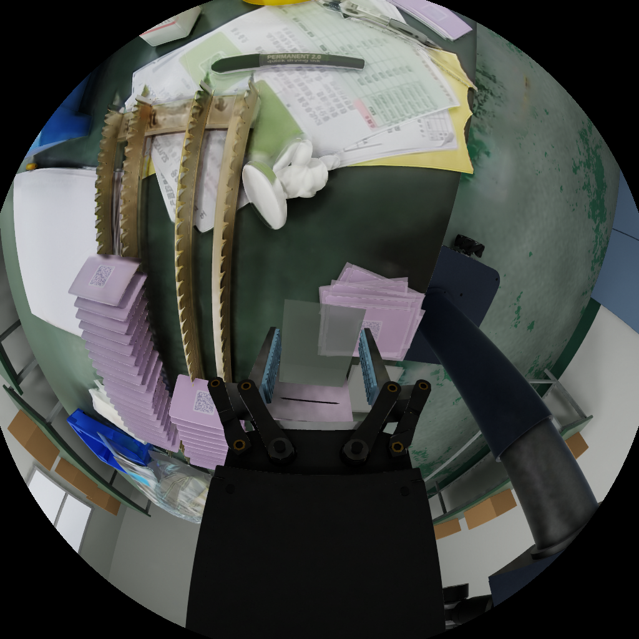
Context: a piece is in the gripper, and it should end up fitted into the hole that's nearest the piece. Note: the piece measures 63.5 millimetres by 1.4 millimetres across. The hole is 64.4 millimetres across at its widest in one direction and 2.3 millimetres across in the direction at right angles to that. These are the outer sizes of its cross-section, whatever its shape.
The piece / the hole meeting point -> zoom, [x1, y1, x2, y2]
[230, 270, 400, 440]
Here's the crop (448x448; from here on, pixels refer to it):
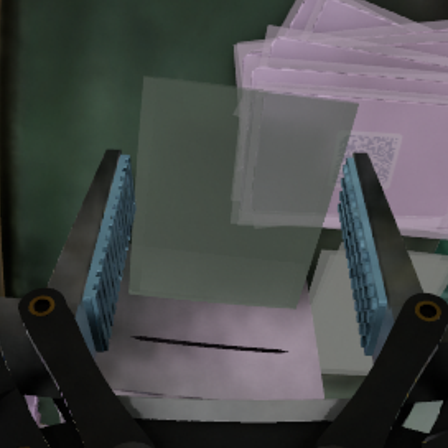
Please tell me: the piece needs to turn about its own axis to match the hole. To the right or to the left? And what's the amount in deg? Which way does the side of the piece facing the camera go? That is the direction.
0°
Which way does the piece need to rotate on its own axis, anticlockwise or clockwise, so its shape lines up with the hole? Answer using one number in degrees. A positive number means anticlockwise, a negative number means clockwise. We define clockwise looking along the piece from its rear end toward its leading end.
0
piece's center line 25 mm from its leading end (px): [222, 255]
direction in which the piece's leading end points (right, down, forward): [-0.15, 0.84, 0.52]
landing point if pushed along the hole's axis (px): [204, 344]
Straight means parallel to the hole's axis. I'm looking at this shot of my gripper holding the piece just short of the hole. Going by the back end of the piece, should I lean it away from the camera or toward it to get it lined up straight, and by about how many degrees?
Away from the camera, 2°
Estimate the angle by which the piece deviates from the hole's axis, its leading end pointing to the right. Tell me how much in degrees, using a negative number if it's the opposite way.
0
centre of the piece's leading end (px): [213, 302]
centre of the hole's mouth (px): [210, 345]
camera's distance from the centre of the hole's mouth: 25.1 cm
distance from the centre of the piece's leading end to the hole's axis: 2.3 mm
